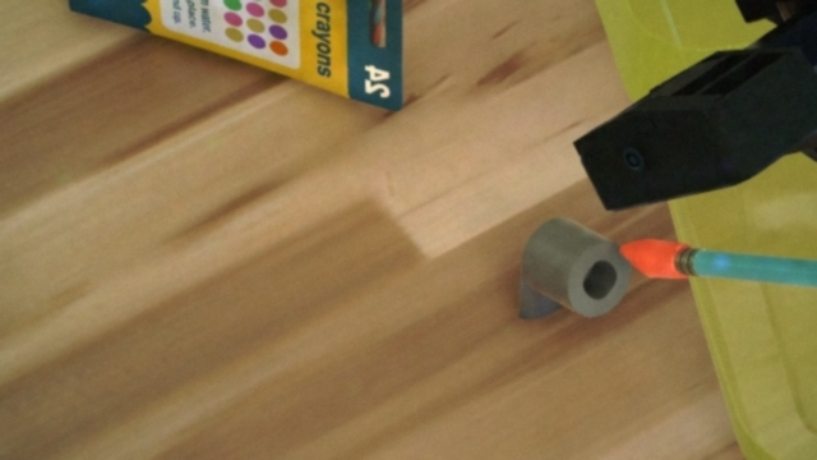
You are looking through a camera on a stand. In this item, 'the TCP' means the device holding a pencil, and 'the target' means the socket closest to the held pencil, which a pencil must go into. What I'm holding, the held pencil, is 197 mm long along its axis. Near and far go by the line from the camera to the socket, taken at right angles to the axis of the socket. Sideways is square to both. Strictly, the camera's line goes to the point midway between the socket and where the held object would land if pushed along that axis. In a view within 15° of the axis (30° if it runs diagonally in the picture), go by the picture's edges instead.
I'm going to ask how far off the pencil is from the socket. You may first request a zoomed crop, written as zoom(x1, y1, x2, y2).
zoom(520, 170, 710, 360)
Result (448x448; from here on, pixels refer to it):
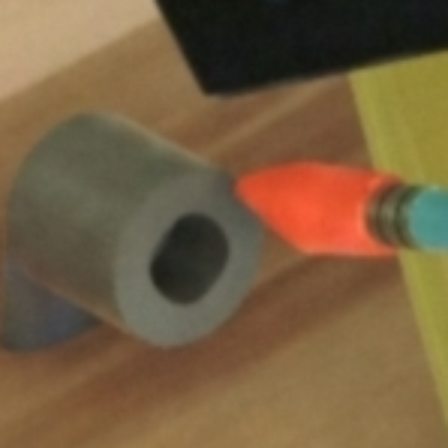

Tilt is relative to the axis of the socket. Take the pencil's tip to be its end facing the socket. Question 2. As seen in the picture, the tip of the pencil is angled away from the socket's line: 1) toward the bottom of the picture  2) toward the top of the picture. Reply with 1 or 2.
1

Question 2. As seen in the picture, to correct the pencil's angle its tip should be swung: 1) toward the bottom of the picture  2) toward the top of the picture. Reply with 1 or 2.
2
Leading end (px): (258, 203)
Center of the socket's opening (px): (189, 259)
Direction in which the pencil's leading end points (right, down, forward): [-0.61, -0.06, 0.79]
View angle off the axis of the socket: 43 degrees

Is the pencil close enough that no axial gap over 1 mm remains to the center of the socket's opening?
No
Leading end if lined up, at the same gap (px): (220, 276)
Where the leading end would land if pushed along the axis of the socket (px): (226, 186)
